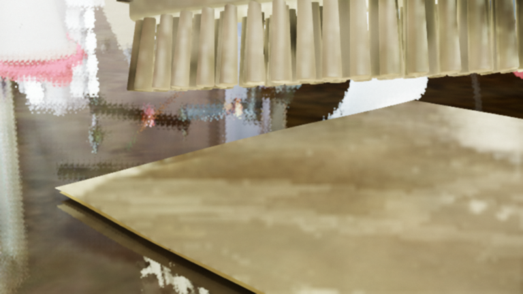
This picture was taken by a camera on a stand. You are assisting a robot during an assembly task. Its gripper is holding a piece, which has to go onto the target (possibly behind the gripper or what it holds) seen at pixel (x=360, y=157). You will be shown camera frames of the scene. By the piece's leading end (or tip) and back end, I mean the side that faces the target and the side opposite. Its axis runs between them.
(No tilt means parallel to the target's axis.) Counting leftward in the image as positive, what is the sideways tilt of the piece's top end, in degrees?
5°

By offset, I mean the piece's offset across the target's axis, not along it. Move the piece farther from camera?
Yes

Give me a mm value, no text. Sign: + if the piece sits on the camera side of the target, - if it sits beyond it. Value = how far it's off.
19.7

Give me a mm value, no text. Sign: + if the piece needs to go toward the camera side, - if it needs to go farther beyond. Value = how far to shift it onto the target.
-19.7

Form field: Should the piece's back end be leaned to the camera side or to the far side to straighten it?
The back end should be leaned 12° to the camera side.

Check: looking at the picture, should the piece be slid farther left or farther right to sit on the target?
Farther right

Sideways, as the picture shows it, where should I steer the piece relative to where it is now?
Further right

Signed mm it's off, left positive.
11.3 mm
